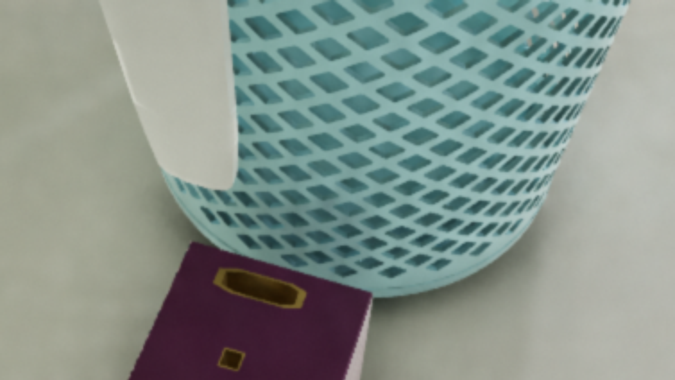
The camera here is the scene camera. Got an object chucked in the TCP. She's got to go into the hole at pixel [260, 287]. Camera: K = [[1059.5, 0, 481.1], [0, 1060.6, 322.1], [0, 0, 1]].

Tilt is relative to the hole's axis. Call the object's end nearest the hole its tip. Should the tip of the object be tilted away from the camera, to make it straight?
No
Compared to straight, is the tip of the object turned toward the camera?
No
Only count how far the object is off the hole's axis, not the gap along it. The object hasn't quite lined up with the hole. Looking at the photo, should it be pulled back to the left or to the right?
It should be pulled back to the right.
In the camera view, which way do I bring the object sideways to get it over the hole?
To the right
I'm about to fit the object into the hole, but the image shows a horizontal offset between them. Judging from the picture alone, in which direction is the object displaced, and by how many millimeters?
Left, 7.1 mm.
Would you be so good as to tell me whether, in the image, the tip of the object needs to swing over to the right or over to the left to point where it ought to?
It needs to swing 3° over to the left.
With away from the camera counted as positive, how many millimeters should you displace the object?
3.8 mm
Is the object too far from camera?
No
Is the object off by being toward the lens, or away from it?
Toward the lens, 3.8 mm.
